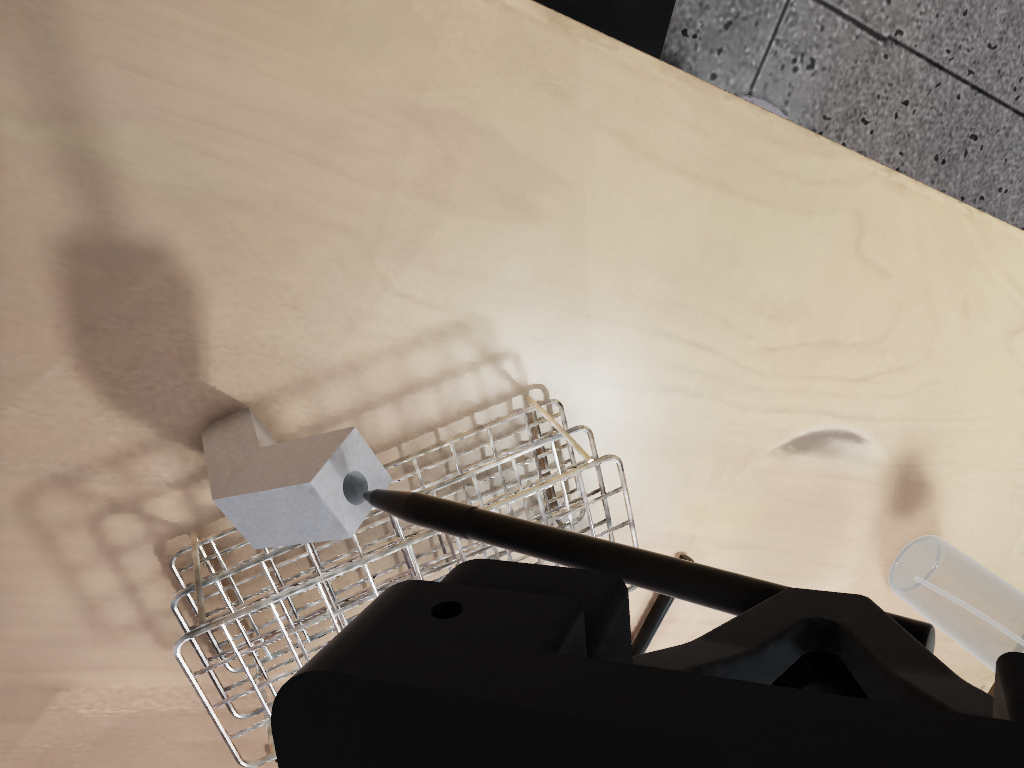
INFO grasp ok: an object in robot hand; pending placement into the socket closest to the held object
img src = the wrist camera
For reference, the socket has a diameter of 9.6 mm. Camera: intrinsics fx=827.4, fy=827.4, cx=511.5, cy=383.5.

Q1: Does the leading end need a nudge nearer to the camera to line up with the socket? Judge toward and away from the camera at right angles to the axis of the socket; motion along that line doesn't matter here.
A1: No
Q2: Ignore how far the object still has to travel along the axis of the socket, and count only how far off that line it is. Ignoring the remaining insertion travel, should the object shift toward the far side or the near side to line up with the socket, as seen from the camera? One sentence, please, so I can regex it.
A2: It should shift toward the far side.
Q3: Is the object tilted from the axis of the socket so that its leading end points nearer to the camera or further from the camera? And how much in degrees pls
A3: Further, 5°
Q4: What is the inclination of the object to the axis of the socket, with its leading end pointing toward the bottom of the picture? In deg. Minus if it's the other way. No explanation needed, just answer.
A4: -16
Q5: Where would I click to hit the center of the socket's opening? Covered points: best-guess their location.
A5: (355, 487)
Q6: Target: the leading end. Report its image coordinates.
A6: (364, 495)
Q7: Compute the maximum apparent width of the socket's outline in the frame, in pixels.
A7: 35 px
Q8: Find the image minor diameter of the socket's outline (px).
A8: 25 px
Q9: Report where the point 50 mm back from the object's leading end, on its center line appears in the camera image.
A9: (501, 532)
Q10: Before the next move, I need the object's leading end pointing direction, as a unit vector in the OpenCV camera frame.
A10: [-0.76, -0.09, 0.64]
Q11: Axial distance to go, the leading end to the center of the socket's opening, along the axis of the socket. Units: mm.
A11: 4.1 mm
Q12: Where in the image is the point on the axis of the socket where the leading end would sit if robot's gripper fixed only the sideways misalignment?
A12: (365, 486)
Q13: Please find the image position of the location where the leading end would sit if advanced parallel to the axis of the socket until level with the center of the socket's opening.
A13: (354, 496)
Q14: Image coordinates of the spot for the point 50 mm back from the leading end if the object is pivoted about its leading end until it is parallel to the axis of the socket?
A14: (509, 472)
